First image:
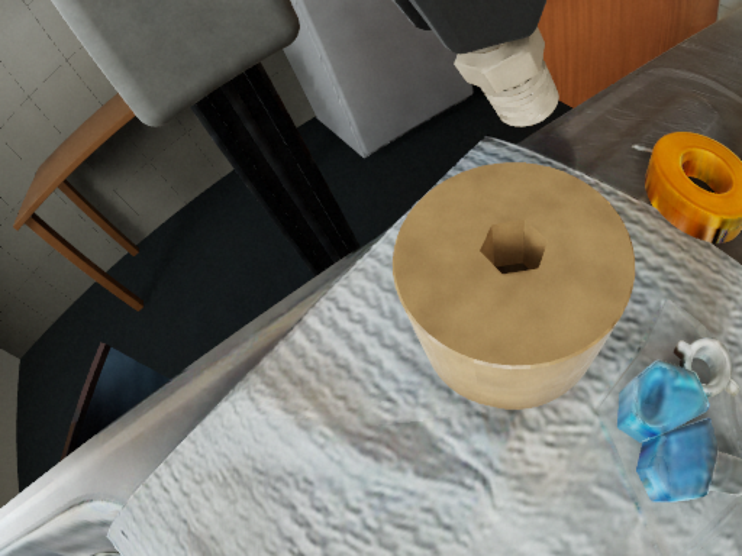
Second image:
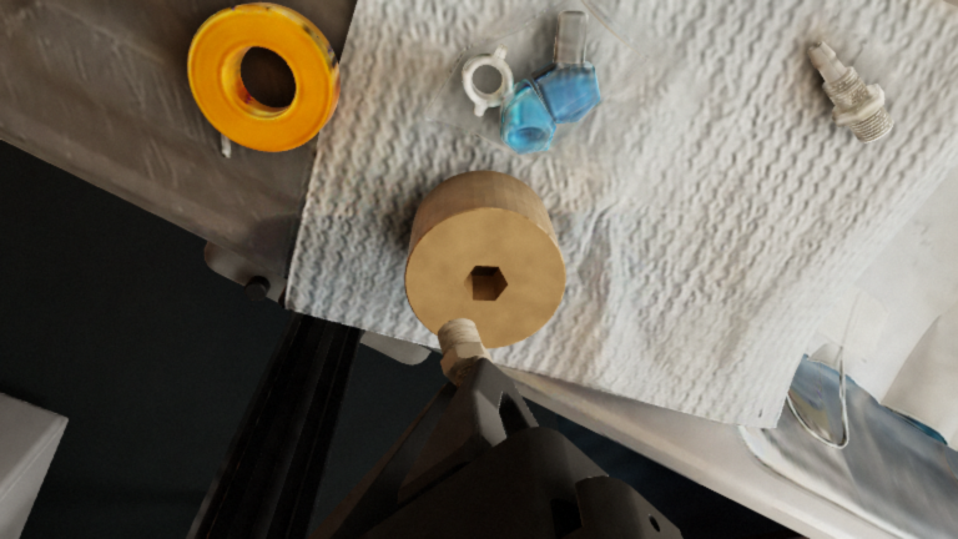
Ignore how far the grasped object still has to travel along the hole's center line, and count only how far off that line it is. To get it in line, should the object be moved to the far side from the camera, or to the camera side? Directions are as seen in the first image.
To the camera side, 11 mm.
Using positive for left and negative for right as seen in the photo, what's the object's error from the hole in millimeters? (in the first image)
-4 mm
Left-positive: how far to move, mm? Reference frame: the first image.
4 mm
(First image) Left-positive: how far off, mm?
-4 mm
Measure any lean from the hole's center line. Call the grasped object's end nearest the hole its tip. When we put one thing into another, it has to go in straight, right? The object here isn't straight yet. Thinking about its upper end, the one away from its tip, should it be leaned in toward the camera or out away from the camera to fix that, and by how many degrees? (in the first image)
Out away from the camera, 11 degrees.
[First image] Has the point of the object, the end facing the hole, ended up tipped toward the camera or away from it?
Away from it
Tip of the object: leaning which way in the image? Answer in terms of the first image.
Right
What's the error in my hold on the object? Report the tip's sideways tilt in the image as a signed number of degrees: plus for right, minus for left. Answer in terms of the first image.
19°
